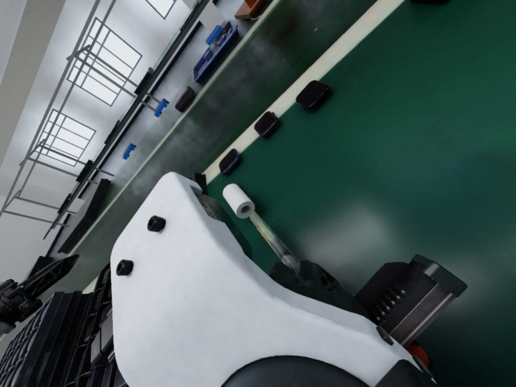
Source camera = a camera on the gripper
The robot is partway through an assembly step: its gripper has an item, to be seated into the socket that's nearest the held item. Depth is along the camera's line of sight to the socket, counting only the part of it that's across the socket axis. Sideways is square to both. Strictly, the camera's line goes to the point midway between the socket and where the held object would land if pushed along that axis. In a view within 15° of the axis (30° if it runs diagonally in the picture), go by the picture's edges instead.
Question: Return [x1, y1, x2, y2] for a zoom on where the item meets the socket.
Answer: [200, 160, 300, 260]
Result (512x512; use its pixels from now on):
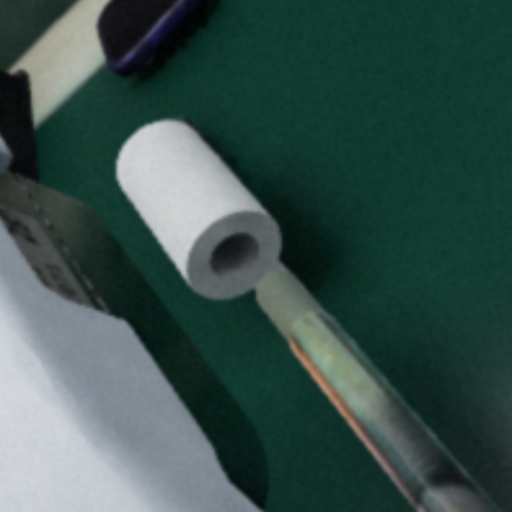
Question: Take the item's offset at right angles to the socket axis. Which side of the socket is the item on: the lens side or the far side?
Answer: the lens side
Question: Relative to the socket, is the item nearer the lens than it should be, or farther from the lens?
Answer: Nearer
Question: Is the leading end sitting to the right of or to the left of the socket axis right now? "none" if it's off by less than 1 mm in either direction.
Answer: Right
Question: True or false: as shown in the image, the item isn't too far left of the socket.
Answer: True
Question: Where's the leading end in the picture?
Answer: [273, 285]
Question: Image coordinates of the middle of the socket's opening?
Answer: [234, 255]
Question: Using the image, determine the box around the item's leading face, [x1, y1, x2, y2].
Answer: [253, 267, 292, 304]
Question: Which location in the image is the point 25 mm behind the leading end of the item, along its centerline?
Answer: [329, 354]
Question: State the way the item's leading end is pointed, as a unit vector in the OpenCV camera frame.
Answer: [-0.47, -0.47, 0.75]
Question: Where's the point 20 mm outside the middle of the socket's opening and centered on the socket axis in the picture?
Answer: [272, 303]
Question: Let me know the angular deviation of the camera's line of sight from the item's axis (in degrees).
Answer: 45
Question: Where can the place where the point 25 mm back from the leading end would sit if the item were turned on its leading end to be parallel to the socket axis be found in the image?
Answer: [329, 354]
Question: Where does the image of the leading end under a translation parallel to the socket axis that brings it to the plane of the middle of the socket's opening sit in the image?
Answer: [235, 239]
